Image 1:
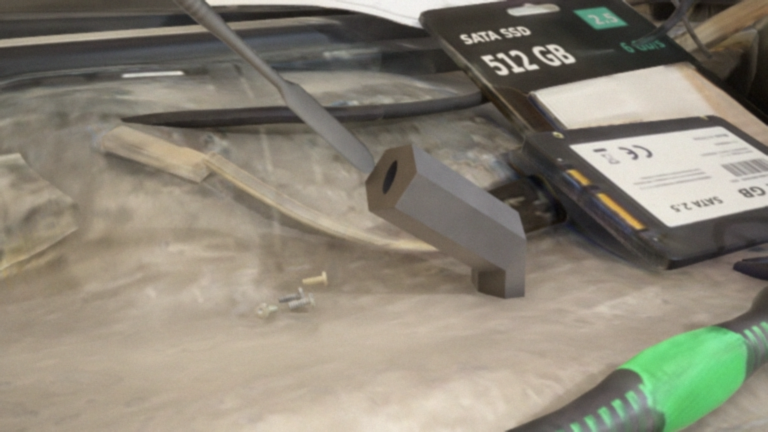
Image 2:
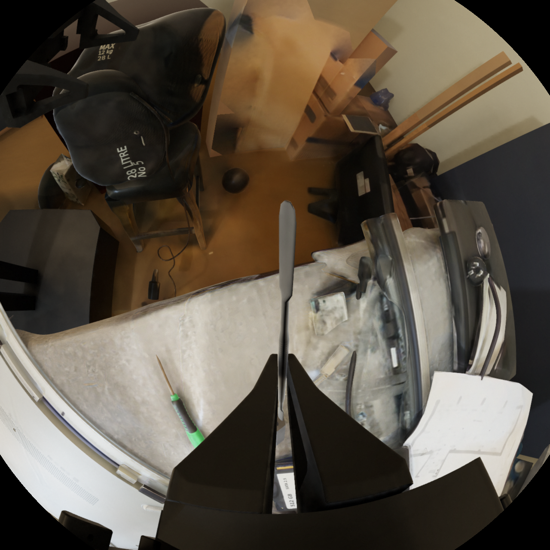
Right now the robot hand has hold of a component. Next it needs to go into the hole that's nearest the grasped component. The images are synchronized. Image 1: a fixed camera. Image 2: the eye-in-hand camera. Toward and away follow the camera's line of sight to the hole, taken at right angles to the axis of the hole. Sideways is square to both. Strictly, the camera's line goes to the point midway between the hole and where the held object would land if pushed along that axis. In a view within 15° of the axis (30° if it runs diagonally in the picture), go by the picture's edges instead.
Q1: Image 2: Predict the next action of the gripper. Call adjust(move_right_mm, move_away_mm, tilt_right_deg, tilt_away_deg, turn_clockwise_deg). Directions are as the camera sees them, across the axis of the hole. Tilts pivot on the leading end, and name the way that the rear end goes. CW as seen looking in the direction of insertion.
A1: adjust(-4.4, -1.7, 0, 10, 0)
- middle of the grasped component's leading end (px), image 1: (373,168)
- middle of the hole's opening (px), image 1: (390,177)
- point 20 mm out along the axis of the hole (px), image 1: (325,138)
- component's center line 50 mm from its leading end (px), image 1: (220,28)
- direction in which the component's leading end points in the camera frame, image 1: [0.59, 0.51, 0.62]
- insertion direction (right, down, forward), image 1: [0.72, 0.40, 0.57]
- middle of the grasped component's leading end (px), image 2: (280,419)
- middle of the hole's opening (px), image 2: (274,421)
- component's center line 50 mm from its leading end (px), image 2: (281,400)
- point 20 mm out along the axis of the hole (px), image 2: (275,411)
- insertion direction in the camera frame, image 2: [-0.01, 0.88, 0.48]
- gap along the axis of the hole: 2.2 mm
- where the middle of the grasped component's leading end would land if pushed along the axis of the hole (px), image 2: (280,420)
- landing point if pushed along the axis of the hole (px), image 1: (380,172)

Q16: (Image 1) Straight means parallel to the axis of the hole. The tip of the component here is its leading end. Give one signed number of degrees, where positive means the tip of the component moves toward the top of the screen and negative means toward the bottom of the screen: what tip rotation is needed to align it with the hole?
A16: 9

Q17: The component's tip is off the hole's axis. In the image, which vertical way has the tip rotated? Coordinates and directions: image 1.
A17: Down
